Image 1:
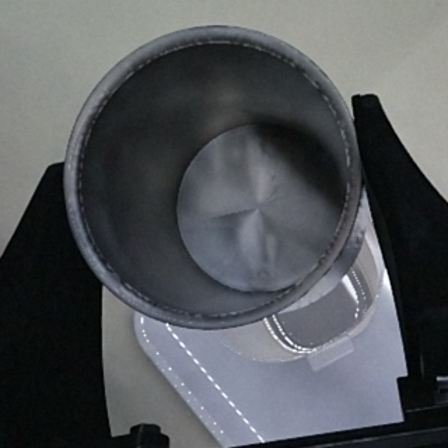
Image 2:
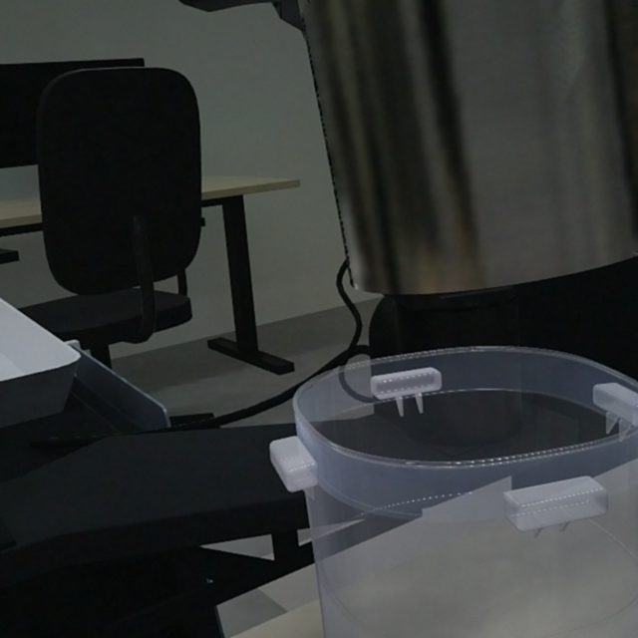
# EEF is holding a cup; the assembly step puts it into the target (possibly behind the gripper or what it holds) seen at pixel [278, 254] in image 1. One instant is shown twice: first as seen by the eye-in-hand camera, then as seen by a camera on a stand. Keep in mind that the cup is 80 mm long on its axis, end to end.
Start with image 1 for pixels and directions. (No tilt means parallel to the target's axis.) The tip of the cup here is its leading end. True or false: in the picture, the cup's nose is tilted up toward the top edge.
True

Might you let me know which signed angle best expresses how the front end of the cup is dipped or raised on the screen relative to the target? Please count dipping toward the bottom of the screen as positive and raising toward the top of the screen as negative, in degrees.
-6°

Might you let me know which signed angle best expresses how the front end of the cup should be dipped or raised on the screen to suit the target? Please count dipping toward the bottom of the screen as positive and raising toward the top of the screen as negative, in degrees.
+6°

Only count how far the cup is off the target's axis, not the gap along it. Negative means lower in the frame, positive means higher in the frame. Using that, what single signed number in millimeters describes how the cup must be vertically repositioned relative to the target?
-10 mm
